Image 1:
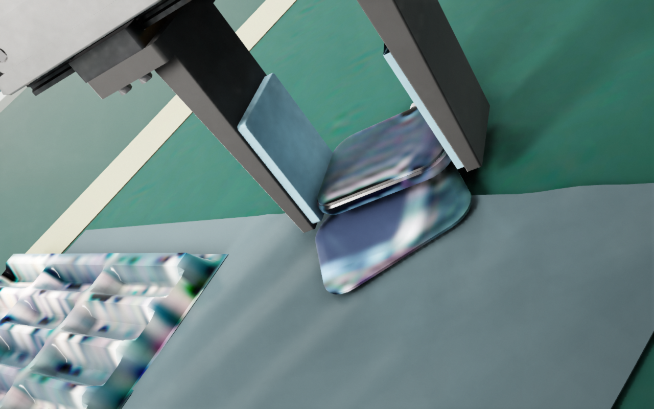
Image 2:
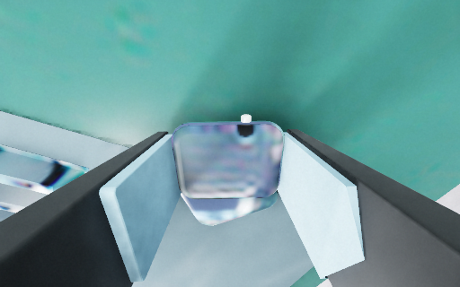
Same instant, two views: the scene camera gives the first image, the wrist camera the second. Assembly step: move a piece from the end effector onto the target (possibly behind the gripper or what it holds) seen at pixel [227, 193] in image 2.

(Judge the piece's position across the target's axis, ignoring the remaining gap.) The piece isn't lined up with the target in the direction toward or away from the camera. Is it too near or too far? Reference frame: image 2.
Too near

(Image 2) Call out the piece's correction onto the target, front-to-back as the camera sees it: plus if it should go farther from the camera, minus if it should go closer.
+22 mm

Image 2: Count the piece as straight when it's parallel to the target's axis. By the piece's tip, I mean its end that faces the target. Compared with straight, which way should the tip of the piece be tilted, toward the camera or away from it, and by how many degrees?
Toward the camera, 2°
